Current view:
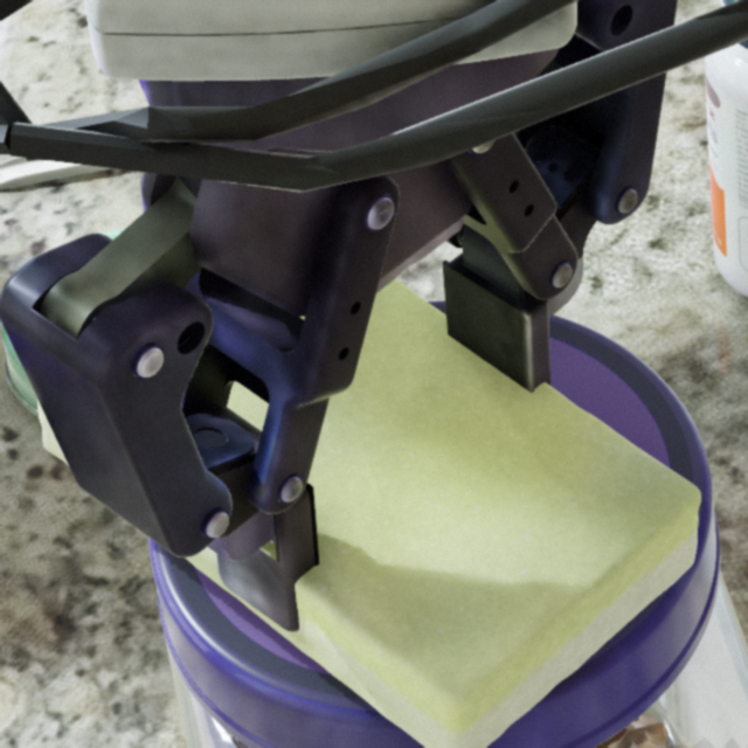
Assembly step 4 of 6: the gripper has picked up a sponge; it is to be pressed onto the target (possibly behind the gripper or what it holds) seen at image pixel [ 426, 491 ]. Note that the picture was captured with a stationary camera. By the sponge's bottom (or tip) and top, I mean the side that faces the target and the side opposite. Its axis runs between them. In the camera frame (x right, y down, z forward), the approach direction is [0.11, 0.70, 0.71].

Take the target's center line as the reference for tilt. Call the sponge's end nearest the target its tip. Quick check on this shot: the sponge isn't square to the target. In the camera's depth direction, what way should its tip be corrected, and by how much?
Toward the camera, 3°
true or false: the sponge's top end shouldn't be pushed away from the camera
false
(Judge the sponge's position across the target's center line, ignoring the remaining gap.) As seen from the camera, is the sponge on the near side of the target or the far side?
near
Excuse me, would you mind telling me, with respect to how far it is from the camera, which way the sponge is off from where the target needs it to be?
Too near the camera
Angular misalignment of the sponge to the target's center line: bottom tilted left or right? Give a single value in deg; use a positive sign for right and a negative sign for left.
-5
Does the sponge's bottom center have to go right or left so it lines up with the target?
Right
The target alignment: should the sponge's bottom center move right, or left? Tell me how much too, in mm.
13 mm right
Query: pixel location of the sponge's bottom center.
[363, 502]
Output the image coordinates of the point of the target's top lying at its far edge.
[393, 301]
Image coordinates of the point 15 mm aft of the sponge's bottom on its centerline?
[361, 452]
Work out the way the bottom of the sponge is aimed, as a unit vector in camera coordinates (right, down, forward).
[0.02, 0.67, 0.74]
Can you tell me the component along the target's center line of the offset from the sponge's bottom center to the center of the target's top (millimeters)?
12
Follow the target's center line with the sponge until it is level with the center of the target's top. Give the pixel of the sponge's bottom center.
[370, 543]
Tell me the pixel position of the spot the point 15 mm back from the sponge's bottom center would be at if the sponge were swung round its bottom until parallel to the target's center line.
[353, 450]
